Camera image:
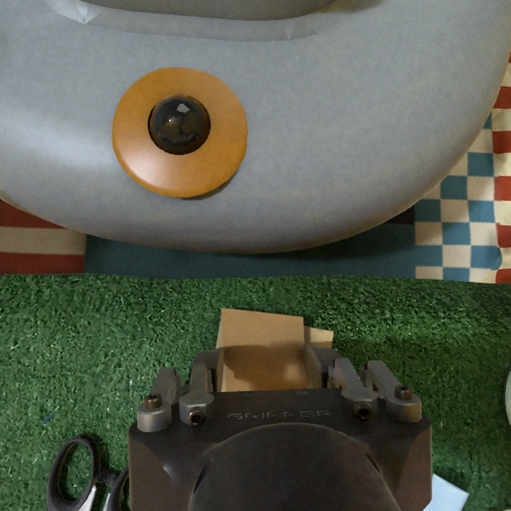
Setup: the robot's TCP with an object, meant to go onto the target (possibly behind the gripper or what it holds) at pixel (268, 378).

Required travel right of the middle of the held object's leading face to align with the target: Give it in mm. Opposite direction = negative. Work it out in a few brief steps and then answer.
Leading end at (263, 353), target at (268, 378)
Gap along the axis ≈ 4.5 mm
Pushed straight on, it lands at (262, 352)
Its miss has a component of 6.2 px left
Scale that way ≈ 1.59 px/mm
Offset = 6.2 / 1.59 = 3.9 mm
Answer: 3.9
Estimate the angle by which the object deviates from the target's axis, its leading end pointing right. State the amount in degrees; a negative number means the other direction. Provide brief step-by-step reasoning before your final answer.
Leading end at (263, 353)
10 mm back along its center line: (263, 357)
If it were straight, that would be at (263, 356)
The difference has a component of 0.1 px left
At about 1.69 px/mm, that's 0.1 / 1.69 = 0.1 mm
Its back end leans asin(0.1 / 10) = 1° that way, so its leading end points right
Answer: 1
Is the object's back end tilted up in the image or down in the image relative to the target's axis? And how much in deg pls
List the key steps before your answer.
Leading end at (263, 353)
10 mm back along its center line: (263, 357)
If it were straight, that would be at (263, 356)
The difference has a component of 0.2 px down in the image
At about 1.72 px/mm, that's 0.2 / 1.72 = 0.1 mm
Its back end leans asin(0.1 / 10) = 1° that way, so its leading end points up in the image
Answer: 1° down
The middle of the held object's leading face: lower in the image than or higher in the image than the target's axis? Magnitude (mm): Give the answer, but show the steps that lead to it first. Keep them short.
Leading end at (263, 353), target at (268, 378)
Gap along the axis ≈ 4.5 mm
Pushed straight on, it lands at (262, 352)
Its miss has a component of 25.9 px up in the image
Scale that way ≈ 1.62 px/mm
Offset = 25.9 / 1.62 = 16.0 mm
Answer: 16.0 mm higher
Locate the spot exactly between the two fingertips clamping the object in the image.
(263, 349)
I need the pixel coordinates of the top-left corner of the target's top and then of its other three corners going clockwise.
(221, 310), (334, 329), (317, 448), (200, 429)
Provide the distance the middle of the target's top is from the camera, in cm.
24.4 cm
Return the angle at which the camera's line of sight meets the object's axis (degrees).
11
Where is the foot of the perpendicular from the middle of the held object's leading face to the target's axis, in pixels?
(269, 380)
